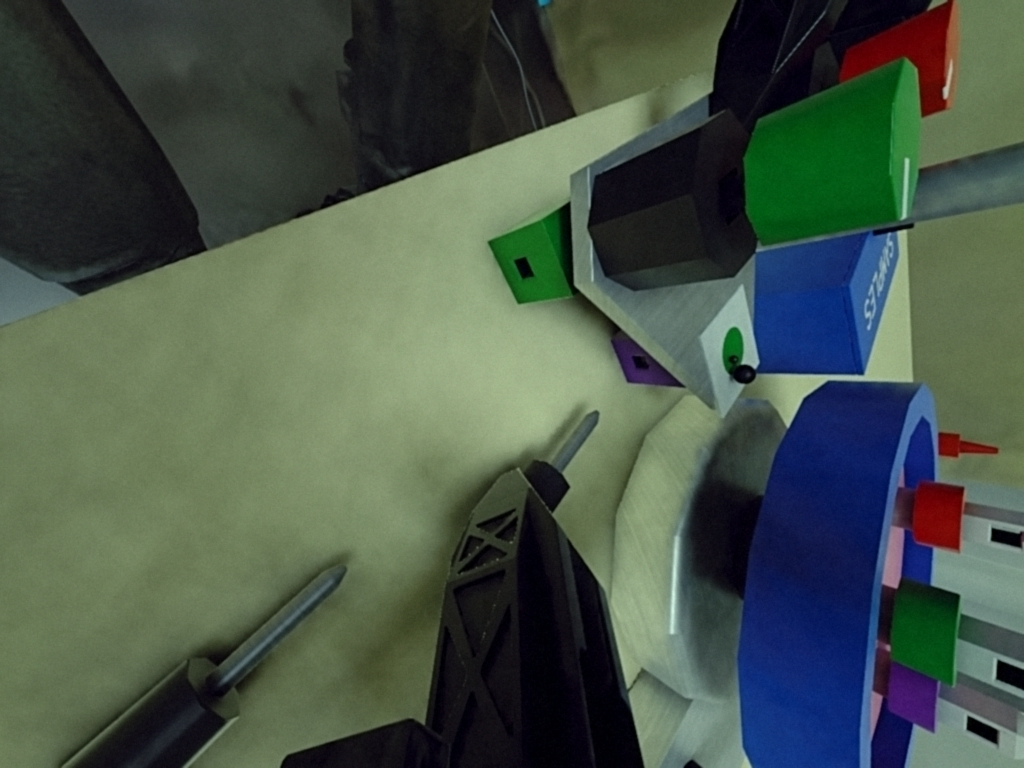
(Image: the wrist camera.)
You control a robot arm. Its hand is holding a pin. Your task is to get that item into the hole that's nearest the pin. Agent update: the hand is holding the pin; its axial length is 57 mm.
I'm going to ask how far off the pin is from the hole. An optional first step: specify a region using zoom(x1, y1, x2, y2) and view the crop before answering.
zoom(510, 320, 670, 480)
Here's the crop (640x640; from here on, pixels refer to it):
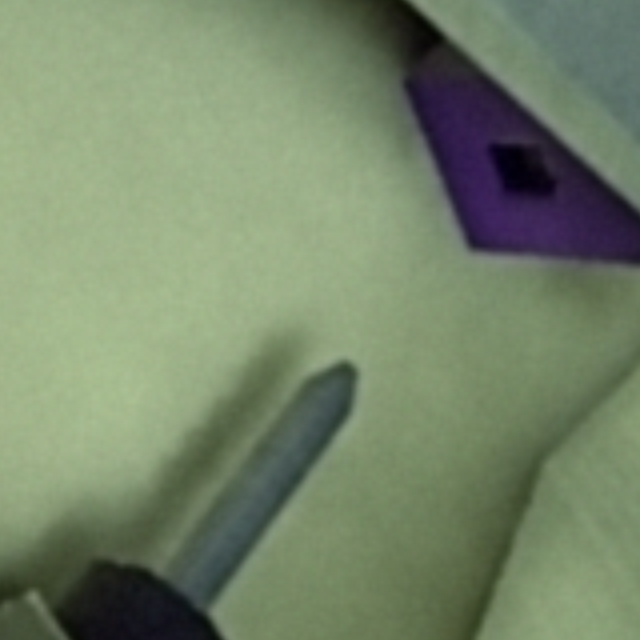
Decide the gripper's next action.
Swing the pin's rear end 4.4° left, pivoting on its leading end. Move the pin 0.43 cm farther from the camera. Then push it straight in.
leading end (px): (350, 366)
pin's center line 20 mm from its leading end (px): (226, 533)
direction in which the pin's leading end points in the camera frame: [0.61, -0.64, 0.47]
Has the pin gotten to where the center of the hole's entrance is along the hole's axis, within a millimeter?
no
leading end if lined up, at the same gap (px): (329, 382)
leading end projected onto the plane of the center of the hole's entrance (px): (542, 151)
